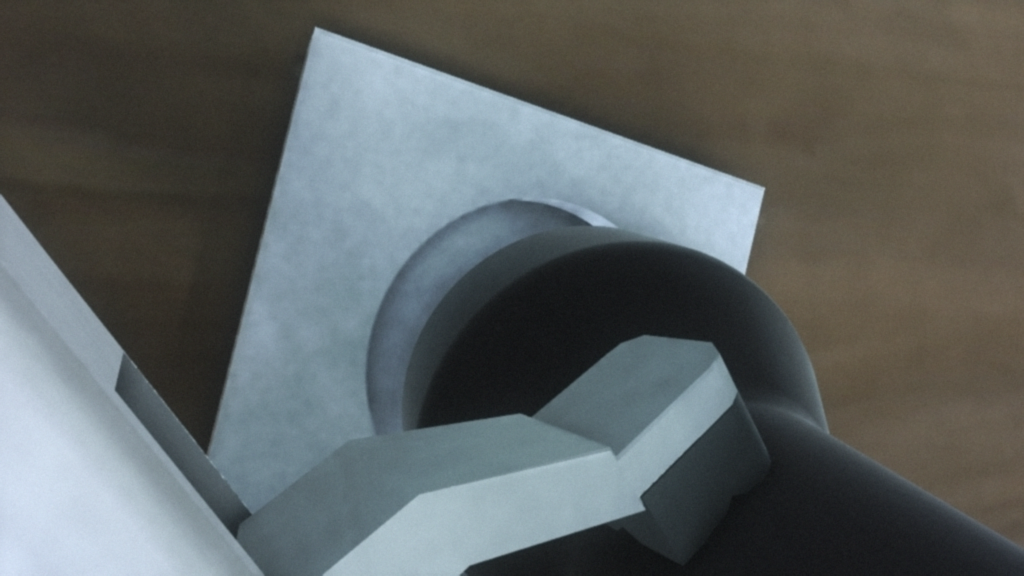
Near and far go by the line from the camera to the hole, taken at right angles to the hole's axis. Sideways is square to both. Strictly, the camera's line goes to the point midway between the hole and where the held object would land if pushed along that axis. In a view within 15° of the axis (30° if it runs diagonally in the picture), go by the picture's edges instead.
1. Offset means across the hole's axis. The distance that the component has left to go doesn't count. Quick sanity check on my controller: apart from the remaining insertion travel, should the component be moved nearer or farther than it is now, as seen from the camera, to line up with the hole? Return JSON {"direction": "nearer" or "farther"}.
{"direction": "nearer"}

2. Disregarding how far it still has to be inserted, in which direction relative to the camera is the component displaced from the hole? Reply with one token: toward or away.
away

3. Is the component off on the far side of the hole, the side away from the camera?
Yes

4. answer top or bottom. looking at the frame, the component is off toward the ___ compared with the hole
bottom

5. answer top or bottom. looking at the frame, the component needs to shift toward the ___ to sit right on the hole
top

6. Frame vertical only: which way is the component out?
Toward the bottom

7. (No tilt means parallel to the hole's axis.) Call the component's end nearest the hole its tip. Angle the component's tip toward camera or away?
toward

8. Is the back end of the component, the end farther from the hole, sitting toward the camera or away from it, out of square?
Toward the camera

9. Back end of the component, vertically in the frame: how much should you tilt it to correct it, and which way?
10°, up

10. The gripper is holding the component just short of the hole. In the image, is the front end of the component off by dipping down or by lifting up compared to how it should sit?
up
